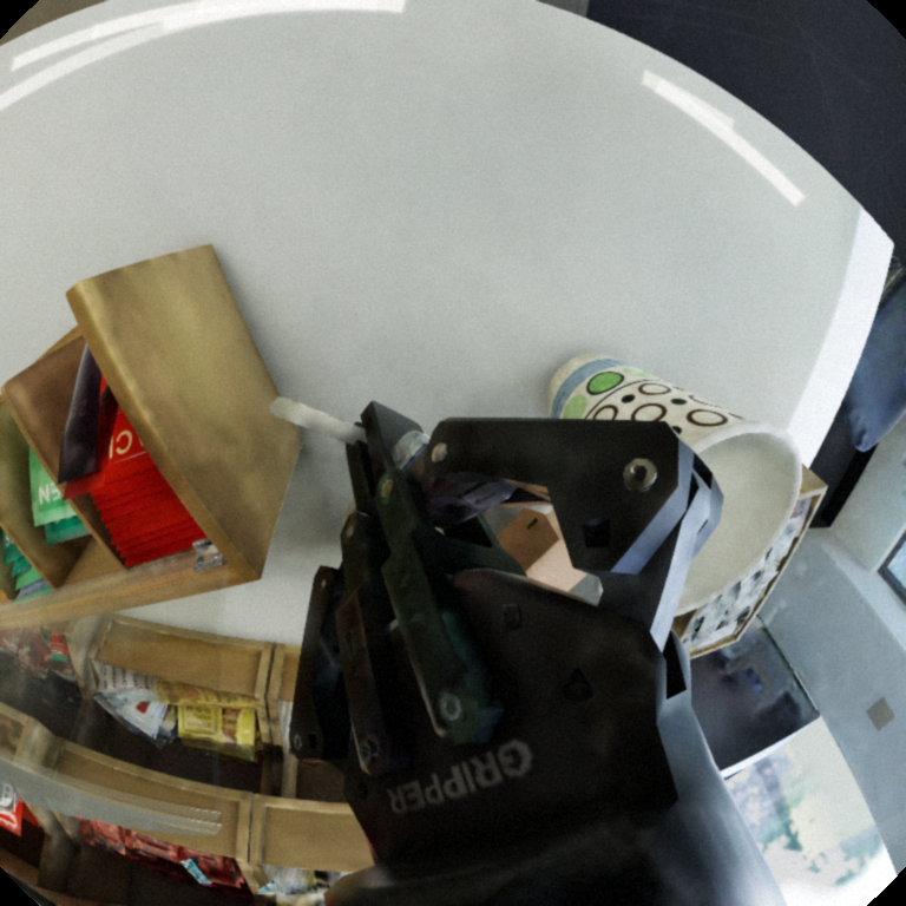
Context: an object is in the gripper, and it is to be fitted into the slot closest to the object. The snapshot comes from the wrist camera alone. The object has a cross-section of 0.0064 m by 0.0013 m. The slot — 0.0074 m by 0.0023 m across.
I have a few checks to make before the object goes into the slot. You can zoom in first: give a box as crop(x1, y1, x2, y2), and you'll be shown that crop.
crop(500, 430, 620, 550)
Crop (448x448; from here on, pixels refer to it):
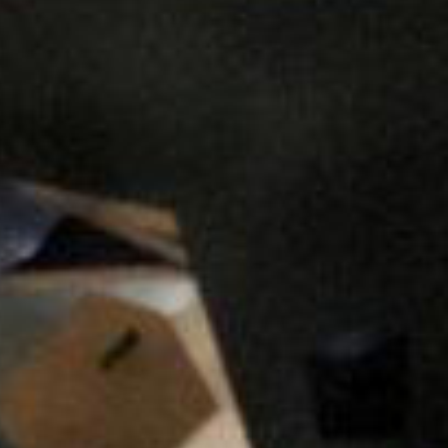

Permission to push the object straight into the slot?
Not yet. Swing the object's back end 5° further from the camera, pivoting on its leading end. Twist it 8° clockwise, as seen from its back end. Move the object 9.7 mm toward the bottom of the picture and 9.7 mm further from the camera. Then guide it straight in.

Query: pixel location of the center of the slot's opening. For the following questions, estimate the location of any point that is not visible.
x=119, y=350

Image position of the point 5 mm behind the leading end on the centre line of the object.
x=168, y=289

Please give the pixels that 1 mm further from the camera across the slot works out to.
5.4

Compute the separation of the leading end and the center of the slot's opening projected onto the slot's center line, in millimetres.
1.2 mm

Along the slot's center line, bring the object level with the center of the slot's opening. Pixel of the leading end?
x=194, y=299

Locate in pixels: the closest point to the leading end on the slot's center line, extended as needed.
x=113, y=348

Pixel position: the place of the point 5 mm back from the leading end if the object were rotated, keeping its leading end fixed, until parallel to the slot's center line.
x=165, y=288
